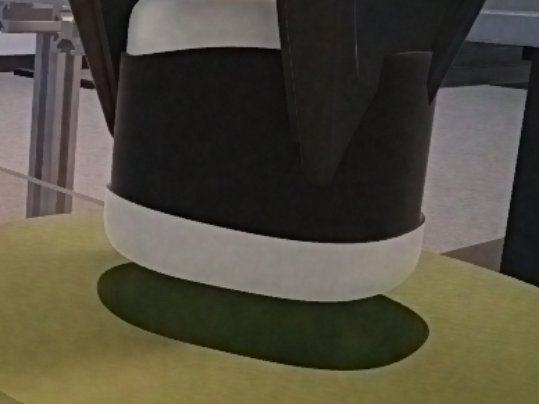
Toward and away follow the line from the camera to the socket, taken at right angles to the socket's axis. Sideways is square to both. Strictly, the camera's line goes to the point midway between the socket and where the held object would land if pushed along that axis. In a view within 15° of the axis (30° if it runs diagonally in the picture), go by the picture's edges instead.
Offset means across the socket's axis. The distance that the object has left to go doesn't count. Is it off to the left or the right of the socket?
left
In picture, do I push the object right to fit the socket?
Yes
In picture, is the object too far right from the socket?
No
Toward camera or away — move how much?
3.6 mm toward the camera.
